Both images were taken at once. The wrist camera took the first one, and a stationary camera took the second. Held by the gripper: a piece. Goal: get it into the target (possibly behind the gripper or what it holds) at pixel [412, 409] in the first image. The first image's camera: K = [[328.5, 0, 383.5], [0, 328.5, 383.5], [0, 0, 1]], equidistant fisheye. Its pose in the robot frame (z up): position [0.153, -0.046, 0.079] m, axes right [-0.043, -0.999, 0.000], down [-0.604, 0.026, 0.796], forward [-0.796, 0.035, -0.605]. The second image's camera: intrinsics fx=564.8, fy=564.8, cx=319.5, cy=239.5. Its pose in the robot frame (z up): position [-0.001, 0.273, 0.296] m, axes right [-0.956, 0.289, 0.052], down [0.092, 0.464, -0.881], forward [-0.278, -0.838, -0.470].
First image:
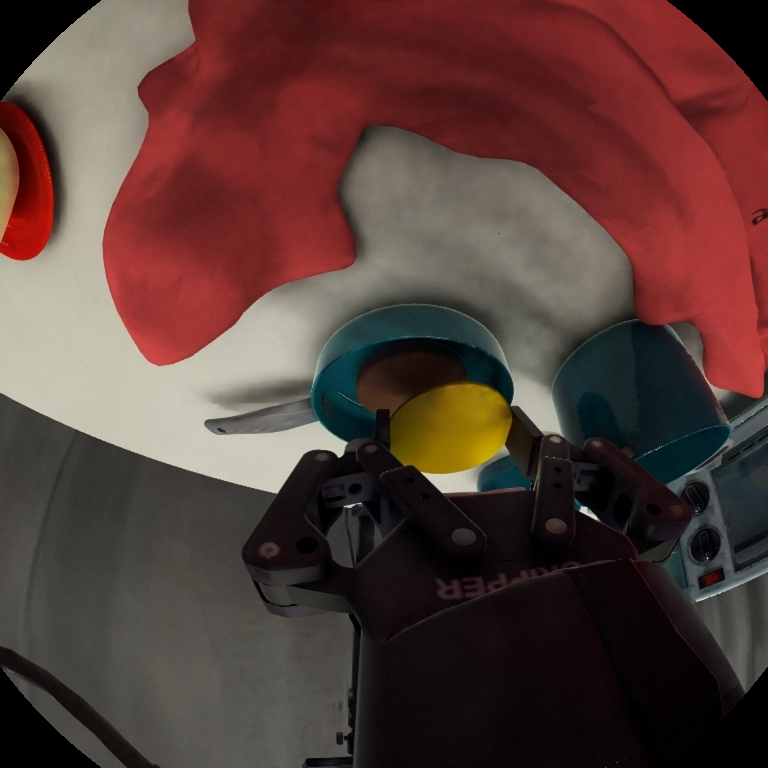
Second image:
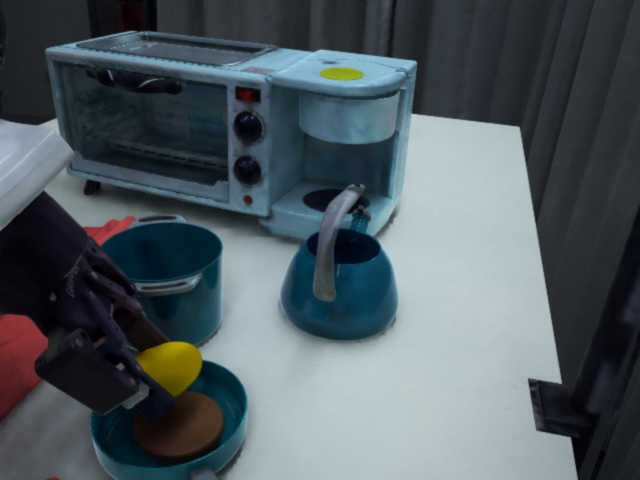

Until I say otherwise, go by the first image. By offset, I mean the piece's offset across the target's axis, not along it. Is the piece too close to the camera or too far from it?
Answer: Too close
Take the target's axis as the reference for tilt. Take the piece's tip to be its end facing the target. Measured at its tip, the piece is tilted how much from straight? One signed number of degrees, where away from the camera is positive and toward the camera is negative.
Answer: +14.7°
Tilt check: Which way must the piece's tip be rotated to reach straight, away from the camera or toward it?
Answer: The tip must be rotated 14.7° toward the camera.
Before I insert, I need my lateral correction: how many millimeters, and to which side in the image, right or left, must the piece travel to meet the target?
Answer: 18.7 mm, left
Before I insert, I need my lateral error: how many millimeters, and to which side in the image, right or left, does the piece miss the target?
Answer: 18.7 mm, right
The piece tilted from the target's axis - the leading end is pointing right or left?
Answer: Left
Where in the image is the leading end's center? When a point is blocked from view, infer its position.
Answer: (450, 431)
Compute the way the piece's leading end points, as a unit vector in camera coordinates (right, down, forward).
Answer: [0.00, -0.61, 0.79]
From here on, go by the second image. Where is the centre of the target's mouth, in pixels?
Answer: (171, 407)
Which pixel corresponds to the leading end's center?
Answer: (159, 374)
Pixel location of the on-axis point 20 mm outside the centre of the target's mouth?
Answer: (169, 387)
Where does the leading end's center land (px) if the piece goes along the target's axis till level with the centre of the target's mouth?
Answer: (161, 392)
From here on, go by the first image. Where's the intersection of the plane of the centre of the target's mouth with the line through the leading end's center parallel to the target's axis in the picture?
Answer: (446, 402)
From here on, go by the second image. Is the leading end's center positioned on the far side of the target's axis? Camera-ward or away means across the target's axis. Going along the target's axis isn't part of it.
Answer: Yes
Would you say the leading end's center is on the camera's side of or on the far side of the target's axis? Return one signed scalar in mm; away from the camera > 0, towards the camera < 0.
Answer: 18.1
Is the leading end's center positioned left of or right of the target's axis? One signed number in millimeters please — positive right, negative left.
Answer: -6.0
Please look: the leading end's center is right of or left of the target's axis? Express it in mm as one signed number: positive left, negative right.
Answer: 6.0
